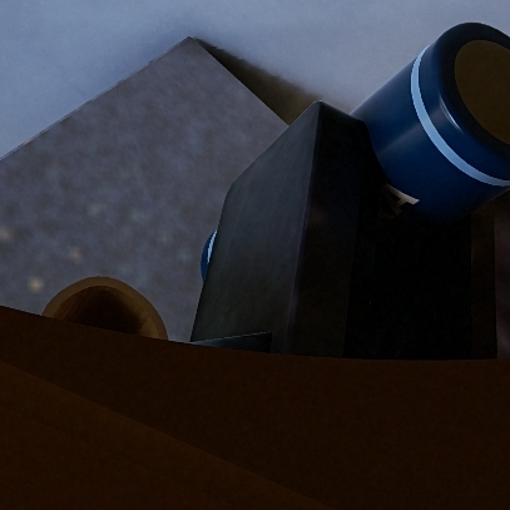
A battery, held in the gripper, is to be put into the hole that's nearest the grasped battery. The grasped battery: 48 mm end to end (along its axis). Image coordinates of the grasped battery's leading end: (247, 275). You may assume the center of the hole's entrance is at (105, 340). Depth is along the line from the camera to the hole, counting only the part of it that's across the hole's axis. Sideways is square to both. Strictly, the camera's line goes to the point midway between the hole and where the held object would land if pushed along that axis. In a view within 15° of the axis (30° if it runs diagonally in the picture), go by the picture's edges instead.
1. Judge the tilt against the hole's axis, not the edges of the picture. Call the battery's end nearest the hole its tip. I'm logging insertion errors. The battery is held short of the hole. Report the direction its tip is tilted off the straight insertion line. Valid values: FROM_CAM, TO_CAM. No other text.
FROM_CAM
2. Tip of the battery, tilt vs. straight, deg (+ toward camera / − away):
-5°
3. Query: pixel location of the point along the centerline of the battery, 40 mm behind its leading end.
(443, 126)
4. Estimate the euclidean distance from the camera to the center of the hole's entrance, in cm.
14.1 cm
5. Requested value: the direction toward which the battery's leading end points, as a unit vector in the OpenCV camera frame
[-0.49, 0.49, 0.72]
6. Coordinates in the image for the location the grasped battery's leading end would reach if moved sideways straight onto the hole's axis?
(186, 229)
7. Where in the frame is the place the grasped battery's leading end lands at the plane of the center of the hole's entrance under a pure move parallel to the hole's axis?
(157, 379)
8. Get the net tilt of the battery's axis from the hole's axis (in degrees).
8 deg
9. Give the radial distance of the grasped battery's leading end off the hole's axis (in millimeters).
10 mm
